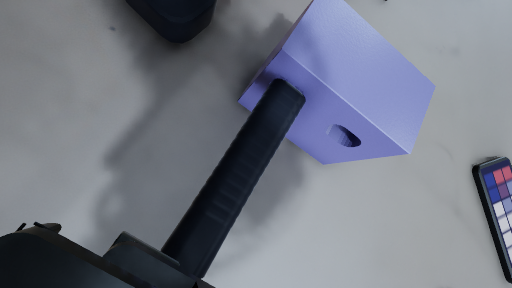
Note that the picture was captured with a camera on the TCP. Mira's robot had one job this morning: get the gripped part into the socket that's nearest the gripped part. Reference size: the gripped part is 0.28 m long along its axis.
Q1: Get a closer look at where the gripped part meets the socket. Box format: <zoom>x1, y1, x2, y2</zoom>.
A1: <zoom>190, 30, 360, 200</zoom>
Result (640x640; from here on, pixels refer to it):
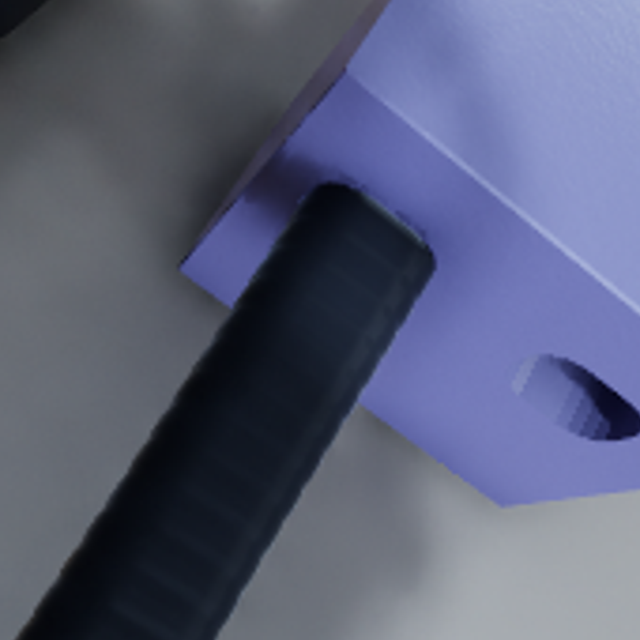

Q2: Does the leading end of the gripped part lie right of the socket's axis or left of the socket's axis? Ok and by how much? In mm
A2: right, 0.2 mm

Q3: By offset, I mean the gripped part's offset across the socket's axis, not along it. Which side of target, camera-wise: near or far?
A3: Near.

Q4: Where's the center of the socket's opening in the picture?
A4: (365, 237)

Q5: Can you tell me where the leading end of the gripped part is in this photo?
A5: (370, 232)

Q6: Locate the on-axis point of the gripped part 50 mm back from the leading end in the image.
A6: (242, 438)

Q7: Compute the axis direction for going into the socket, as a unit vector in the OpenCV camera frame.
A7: [0.50, -0.81, 0.31]

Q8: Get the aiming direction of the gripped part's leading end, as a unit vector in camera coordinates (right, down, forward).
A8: [0.50, -0.80, 0.33]

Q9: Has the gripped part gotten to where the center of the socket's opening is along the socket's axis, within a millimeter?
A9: yes

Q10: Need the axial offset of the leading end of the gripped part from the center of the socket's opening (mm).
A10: 0.6 mm

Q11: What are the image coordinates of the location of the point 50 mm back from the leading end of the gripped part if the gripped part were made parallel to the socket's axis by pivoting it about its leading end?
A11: (242, 439)

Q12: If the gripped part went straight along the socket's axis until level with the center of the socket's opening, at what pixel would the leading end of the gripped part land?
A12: (371, 230)
